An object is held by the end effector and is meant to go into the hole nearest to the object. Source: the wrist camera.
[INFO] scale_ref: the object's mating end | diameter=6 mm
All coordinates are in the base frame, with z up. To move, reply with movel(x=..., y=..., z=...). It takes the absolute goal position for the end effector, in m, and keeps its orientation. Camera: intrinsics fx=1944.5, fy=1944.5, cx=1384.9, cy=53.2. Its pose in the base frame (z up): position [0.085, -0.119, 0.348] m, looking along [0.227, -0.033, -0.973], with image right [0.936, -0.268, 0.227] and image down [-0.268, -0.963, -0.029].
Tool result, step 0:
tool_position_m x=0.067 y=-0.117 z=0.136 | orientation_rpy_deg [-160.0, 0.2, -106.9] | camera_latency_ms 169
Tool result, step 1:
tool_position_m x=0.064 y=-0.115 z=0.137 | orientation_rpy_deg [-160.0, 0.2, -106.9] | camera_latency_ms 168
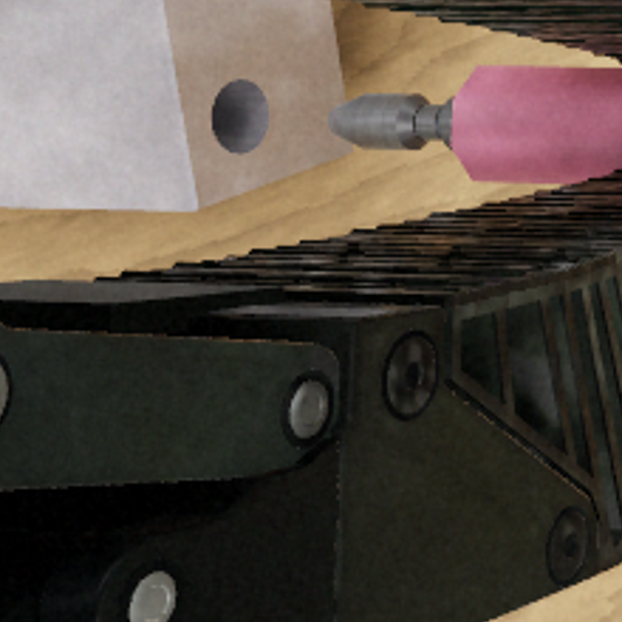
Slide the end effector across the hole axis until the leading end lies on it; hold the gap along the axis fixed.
movel(x=0.066, y=-0.115, z=0.134)
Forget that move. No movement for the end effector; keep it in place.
movel(x=0.064, y=-0.115, z=0.137)
